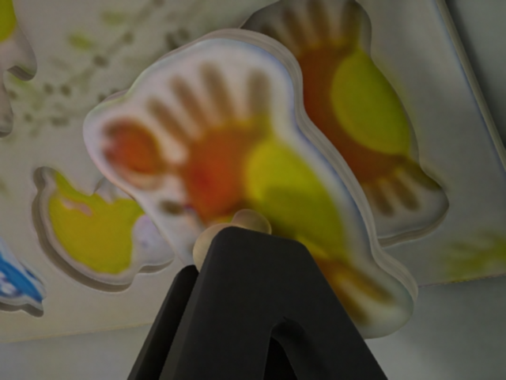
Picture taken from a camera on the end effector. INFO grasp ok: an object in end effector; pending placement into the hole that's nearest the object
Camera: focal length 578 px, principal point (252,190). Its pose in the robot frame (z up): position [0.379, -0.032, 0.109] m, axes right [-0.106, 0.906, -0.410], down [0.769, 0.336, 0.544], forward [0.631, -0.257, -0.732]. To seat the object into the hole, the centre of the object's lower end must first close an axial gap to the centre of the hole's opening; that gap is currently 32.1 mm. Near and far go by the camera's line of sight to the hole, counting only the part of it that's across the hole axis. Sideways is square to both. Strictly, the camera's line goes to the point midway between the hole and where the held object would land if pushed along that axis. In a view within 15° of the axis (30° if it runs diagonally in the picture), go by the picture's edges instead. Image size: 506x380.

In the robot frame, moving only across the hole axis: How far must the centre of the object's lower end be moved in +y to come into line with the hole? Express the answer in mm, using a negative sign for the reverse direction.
1.1
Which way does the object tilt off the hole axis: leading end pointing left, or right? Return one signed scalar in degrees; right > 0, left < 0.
-2
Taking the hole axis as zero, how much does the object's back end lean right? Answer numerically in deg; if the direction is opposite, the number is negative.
2
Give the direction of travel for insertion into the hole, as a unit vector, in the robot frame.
[0.00, 0.00, -1.00]
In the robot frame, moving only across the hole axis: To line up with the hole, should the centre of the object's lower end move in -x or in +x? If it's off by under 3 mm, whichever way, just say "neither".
+x
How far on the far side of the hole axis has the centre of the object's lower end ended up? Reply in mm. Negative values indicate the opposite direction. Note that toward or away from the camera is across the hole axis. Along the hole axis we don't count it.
-3.8
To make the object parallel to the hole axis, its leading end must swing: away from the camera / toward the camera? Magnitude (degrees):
away, 1°
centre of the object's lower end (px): (249,209)
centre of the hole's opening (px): (313,141)
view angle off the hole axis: 36°
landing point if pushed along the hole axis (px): (312,123)
